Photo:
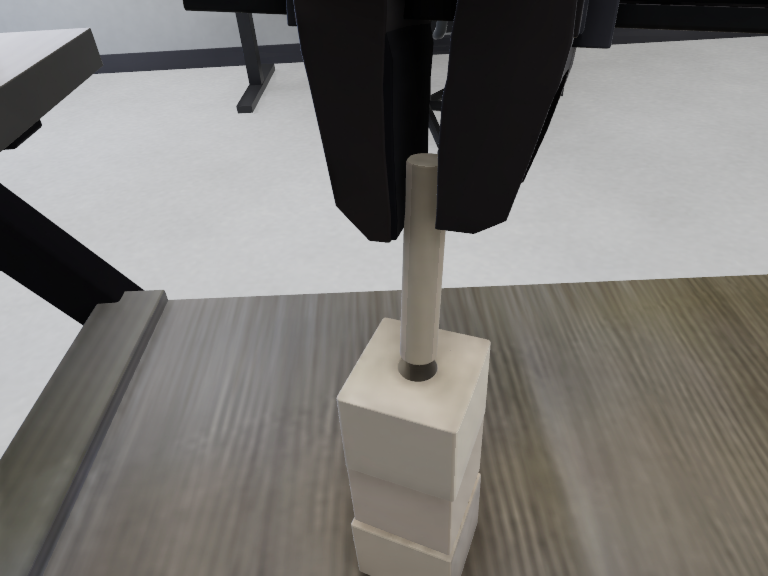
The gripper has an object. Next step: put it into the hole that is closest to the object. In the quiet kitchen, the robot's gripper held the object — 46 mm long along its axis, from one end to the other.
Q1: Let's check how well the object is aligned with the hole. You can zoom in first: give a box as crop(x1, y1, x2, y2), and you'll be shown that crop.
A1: crop(320, 240, 530, 450)
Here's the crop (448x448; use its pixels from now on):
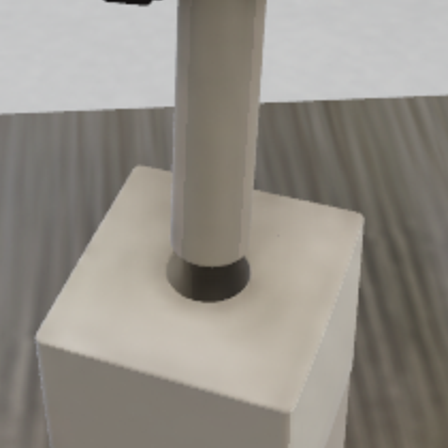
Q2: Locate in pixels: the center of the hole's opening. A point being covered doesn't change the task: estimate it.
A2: [208, 270]
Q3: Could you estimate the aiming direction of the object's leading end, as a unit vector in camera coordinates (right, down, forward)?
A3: [-0.01, 0.87, 0.50]
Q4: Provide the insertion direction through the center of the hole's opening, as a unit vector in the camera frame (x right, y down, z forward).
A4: [0.06, 0.79, 0.61]
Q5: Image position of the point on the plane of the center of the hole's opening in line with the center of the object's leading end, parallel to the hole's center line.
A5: [210, 272]
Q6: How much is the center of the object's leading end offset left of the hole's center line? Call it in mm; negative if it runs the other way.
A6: 0
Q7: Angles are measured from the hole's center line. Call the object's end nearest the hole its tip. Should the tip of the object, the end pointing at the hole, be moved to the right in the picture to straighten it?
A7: Yes
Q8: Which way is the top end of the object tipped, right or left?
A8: It's tipped right.
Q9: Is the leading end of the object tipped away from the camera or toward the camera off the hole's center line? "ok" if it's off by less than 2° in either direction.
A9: toward
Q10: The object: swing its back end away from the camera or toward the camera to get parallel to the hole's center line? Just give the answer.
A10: toward
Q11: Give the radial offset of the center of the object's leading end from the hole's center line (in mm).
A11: 0 mm
